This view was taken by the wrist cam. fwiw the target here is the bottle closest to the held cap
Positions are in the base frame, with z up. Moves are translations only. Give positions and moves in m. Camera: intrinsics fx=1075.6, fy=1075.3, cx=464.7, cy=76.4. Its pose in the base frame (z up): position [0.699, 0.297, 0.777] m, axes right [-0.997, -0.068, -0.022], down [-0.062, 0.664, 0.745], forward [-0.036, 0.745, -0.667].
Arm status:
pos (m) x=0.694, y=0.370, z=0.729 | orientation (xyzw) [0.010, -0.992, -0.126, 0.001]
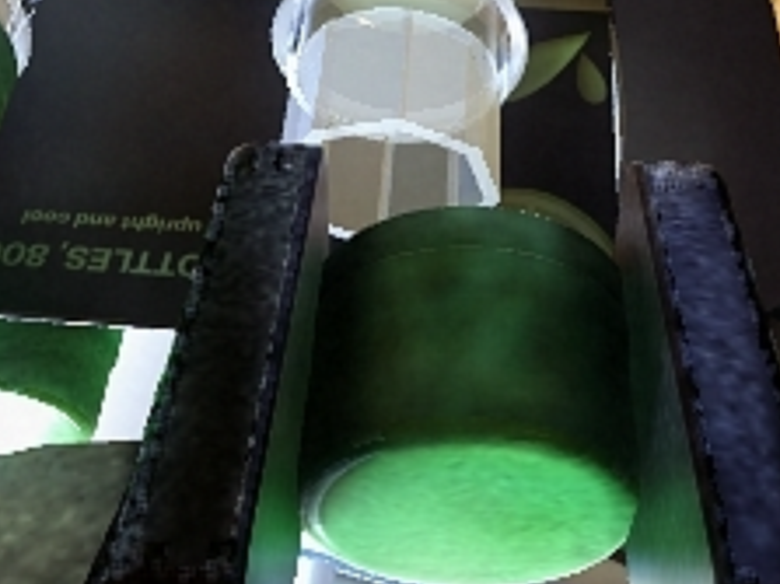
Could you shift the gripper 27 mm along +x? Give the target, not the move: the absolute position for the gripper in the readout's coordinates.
x=0.721, y=0.370, z=0.729

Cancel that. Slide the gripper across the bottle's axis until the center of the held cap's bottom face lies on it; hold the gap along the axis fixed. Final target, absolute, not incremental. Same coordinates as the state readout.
x=0.702, y=0.374, z=0.729
